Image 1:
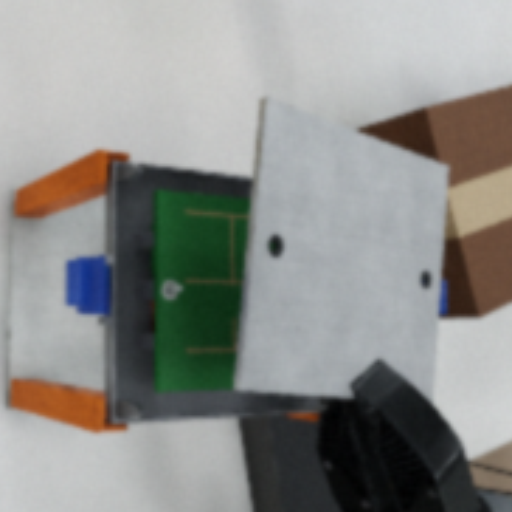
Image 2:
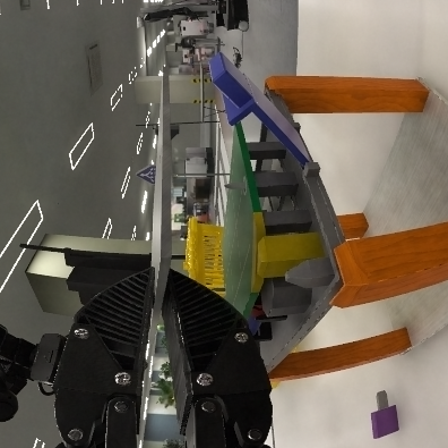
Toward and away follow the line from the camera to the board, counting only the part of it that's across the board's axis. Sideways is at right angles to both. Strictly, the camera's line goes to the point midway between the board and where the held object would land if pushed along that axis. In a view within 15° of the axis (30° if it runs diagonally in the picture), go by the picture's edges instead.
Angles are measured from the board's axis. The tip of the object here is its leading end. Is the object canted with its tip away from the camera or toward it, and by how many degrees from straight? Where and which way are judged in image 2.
Tip away from the camera, 8°
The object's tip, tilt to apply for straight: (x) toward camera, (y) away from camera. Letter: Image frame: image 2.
x
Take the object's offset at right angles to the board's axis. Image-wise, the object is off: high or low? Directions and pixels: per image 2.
High
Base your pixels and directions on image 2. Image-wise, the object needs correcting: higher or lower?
Lower
